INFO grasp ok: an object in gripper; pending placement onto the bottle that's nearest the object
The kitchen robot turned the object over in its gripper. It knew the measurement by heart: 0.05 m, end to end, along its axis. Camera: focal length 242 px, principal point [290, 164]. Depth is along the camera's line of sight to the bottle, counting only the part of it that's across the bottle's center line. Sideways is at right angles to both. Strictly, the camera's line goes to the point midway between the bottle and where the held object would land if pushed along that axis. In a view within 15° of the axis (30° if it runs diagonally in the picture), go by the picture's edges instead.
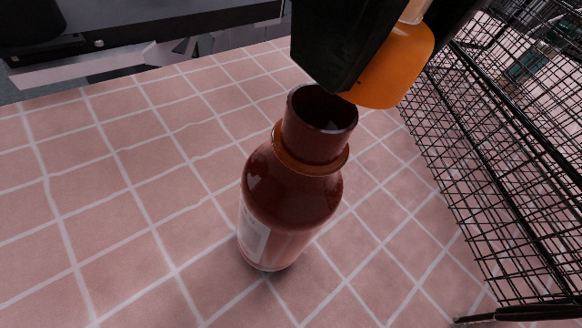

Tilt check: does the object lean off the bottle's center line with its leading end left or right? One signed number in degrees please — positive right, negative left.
-3
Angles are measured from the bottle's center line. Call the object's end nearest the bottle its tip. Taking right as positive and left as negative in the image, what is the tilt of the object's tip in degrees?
-3°
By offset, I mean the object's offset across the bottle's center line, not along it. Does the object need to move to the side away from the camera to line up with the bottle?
No
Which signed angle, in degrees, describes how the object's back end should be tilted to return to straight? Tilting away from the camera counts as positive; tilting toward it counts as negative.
-4°
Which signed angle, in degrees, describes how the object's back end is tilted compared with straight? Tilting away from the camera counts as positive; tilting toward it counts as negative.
+4°
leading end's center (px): [357, 78]
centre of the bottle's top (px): [323, 105]
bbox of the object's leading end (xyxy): [314, 52, 400, 110]
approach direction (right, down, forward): [-0.19, 0.57, 0.80]
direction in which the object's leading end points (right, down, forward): [-0.27, 0.59, 0.76]
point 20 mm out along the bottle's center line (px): [346, 48]
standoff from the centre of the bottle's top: 0.54 cm
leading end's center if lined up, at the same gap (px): [329, 92]
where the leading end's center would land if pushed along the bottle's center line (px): [351, 91]
